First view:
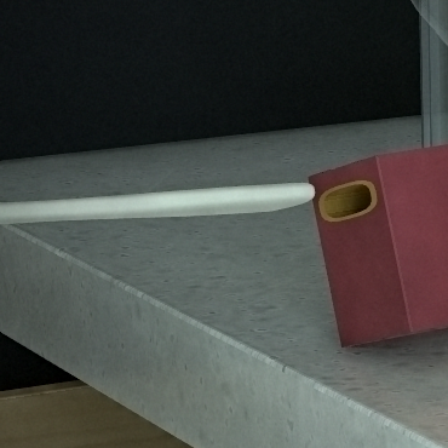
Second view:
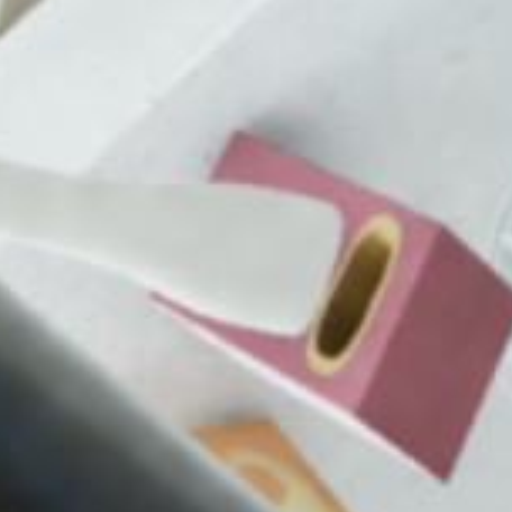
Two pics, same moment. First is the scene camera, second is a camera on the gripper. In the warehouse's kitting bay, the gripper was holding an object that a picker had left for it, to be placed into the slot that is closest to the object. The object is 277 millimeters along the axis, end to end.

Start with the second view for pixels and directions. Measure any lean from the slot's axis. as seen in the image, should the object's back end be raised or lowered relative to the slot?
it should be raised.
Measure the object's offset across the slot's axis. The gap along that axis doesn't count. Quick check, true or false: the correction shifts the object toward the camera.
False
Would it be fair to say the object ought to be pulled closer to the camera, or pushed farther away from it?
pushed
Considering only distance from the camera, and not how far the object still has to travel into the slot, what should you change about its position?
Move it farther from the camera
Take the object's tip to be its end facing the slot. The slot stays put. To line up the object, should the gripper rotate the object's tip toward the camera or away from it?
Rotate the tip 6° toward the camera.
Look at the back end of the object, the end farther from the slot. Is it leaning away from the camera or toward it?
Toward it
